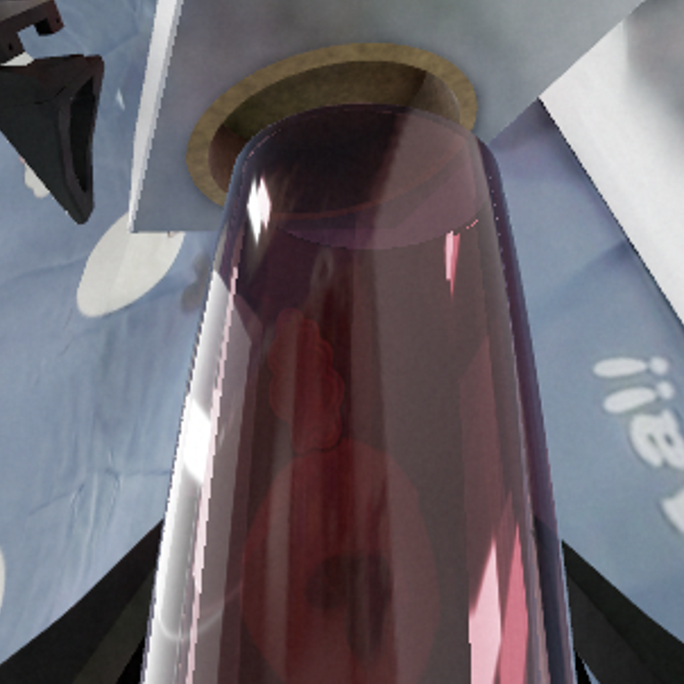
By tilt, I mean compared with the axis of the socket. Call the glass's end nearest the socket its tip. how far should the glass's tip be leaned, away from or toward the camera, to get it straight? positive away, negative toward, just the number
-7°

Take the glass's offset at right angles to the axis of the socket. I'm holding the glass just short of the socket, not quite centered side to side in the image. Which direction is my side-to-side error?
Rightward.

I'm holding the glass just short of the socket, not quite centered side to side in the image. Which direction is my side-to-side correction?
Leftward.

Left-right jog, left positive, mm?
4 mm

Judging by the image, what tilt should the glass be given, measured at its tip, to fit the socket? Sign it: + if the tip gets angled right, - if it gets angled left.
-14°

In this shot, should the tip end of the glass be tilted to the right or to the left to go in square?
It should be tilted to the left.

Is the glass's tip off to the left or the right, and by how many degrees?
The right, 14°
